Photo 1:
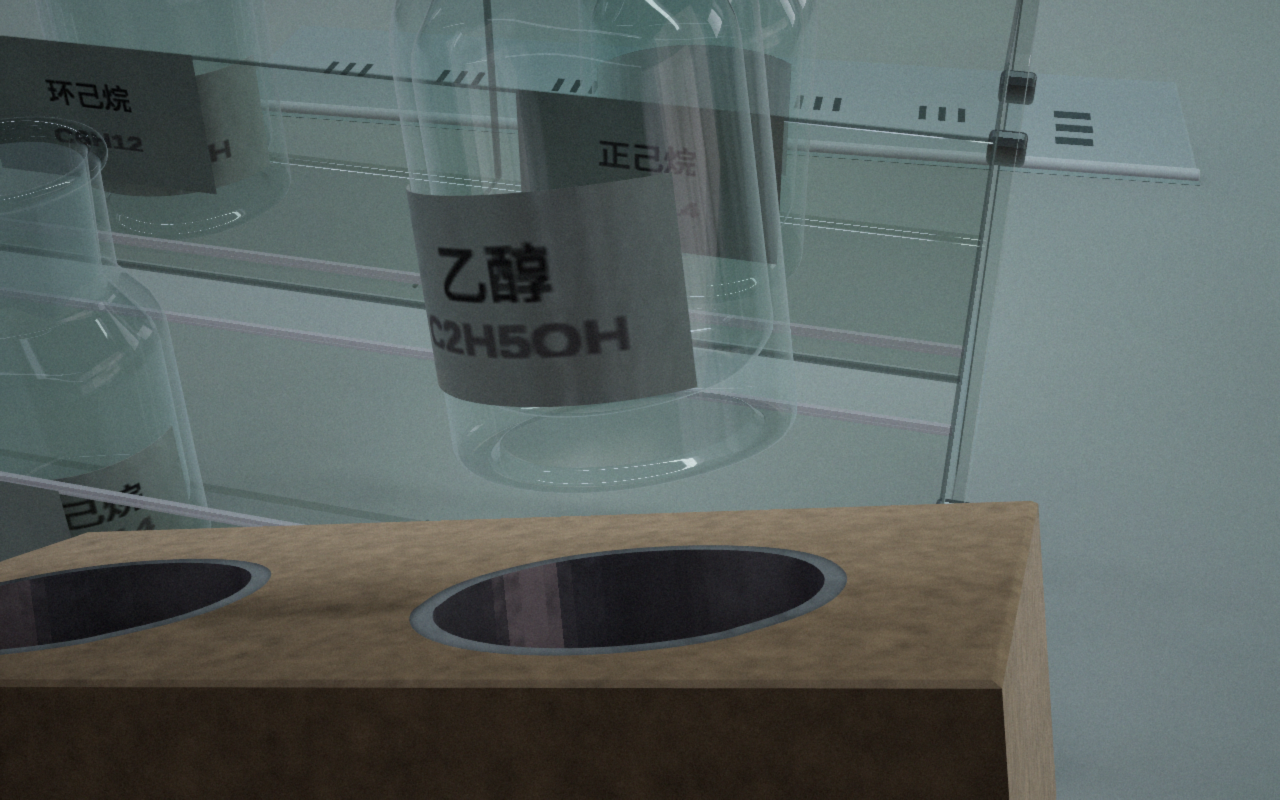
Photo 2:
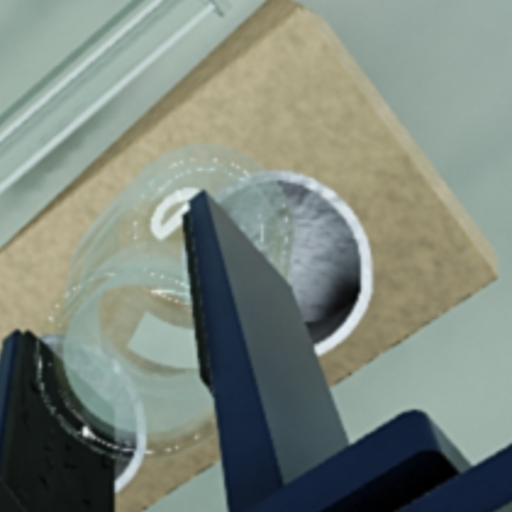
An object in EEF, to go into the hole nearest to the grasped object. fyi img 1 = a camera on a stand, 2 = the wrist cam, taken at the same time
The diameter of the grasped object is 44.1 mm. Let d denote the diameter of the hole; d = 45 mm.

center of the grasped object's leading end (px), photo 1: (628, 438)
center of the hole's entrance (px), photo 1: (630, 592)
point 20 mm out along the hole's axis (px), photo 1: (614, 420)
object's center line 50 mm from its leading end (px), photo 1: (575, 34)
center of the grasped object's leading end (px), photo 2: (206, 230)
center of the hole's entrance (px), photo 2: (274, 268)
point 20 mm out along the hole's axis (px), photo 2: (259, 282)
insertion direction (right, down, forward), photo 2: [0.28, -0.20, 0.94]
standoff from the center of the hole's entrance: 15.3 mm
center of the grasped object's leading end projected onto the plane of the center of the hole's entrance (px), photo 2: (220, 222)
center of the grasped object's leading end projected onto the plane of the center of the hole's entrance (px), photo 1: (638, 558)
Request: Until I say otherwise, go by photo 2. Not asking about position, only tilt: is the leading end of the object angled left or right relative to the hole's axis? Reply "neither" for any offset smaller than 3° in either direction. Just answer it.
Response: left
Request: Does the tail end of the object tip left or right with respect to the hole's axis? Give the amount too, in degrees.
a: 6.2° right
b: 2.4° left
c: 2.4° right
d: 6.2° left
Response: a
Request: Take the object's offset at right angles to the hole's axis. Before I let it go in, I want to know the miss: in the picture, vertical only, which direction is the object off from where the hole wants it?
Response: Up
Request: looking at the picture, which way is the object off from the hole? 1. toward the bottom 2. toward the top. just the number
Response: 2
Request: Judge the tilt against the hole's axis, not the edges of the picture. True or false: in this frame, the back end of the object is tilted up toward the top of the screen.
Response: False
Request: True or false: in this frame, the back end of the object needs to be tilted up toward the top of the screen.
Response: True
